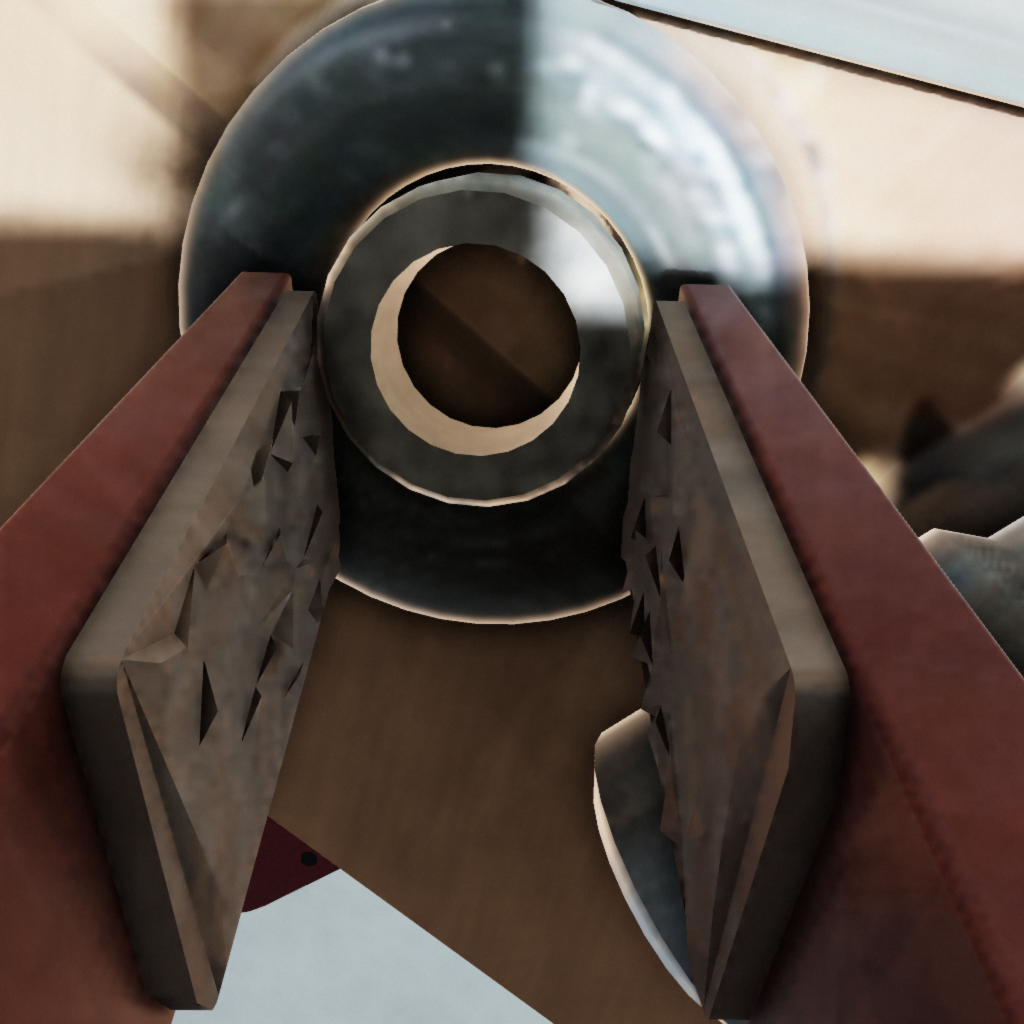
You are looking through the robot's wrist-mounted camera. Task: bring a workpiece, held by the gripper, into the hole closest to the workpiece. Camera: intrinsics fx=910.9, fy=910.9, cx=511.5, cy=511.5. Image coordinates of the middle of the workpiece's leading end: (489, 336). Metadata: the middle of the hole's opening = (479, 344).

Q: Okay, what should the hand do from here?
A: It's lined up and straight, so slide it straight in.
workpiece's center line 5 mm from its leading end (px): (480, 346)
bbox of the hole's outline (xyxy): [271, 115, 693, 542]
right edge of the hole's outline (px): (695, 347)
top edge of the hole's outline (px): (476, 112)
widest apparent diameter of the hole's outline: 432 px
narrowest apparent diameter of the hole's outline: 414 px

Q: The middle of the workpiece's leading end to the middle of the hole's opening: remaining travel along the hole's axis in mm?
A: Can't tell exactly from nearly end-on: about 0 to 10 mm. A side view would settle it.
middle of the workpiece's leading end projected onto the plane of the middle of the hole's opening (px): (493, 330)
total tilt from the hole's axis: 0 degrees
